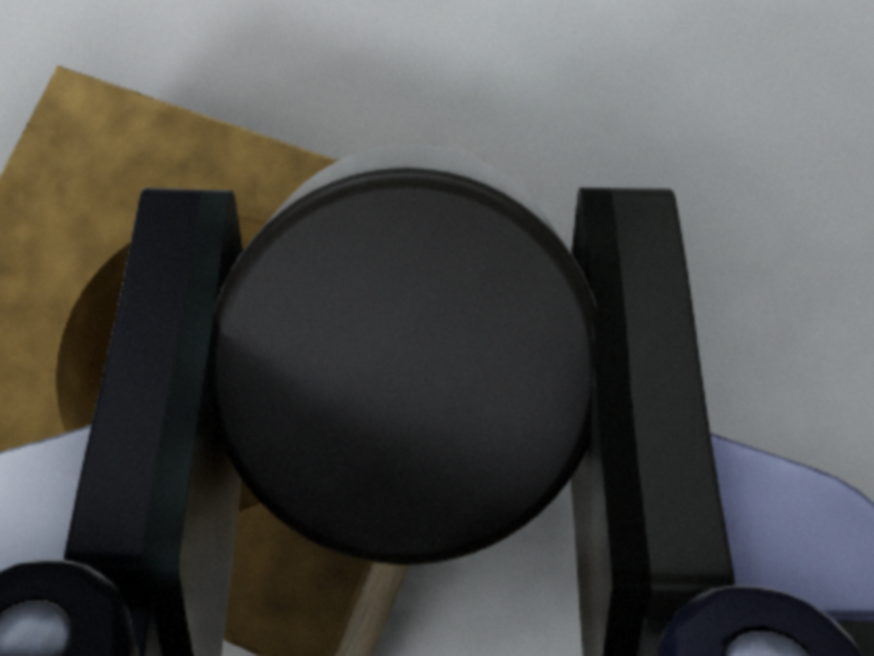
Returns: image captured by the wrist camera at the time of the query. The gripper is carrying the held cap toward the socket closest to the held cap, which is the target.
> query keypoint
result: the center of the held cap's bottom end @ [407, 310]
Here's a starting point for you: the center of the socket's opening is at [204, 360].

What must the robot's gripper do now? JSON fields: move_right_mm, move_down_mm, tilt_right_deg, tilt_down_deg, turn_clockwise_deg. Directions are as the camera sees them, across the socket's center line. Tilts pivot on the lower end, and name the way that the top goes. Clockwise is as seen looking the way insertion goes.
{"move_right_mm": -21.9, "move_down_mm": 0.7, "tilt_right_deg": -4, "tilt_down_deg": -26, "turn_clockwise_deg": 0}

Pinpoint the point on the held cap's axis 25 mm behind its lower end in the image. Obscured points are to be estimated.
[404, 361]

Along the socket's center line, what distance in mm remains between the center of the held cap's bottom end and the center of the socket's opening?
11.3 mm

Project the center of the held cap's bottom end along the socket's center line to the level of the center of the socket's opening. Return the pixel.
[420, 344]

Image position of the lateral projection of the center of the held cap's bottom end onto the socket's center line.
[175, 329]
